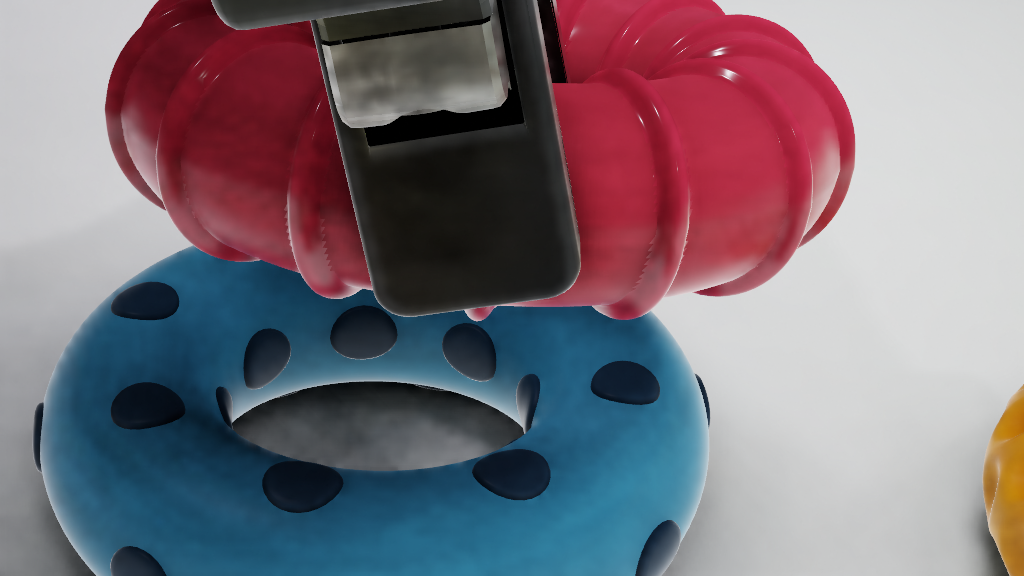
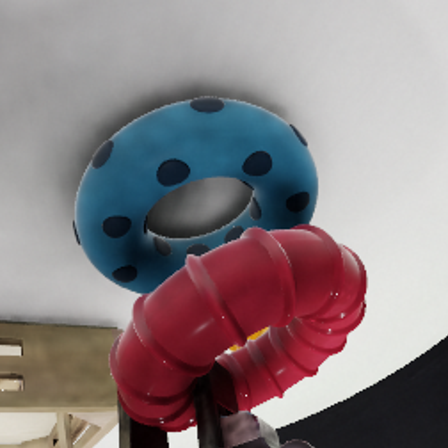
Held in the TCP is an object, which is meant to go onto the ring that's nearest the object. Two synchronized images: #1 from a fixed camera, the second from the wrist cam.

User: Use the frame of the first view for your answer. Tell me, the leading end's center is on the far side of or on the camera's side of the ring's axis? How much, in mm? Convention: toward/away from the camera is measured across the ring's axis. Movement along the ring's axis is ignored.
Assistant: 7 mm to the camera's side

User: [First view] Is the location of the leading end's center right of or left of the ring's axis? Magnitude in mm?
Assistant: 12 mm right

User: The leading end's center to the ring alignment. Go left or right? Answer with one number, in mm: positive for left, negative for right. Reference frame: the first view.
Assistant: 12

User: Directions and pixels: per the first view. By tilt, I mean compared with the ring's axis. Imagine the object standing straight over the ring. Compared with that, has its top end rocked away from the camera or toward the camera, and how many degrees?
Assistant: Away from the camera, 11 degrees.

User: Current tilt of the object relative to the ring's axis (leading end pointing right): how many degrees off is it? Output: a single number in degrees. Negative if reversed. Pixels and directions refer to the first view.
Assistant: -2
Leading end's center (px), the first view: (473, 223)
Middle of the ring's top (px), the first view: (378, 334)
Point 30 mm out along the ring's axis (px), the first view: (383, 146)
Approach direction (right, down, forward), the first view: [-0.06, 0.86, 0.51]
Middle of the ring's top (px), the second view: (210, 239)
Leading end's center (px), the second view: (227, 310)
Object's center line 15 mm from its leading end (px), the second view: (246, 342)
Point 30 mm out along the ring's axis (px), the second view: (233, 308)
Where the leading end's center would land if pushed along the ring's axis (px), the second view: (212, 262)
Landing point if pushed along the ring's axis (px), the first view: (466, 364)
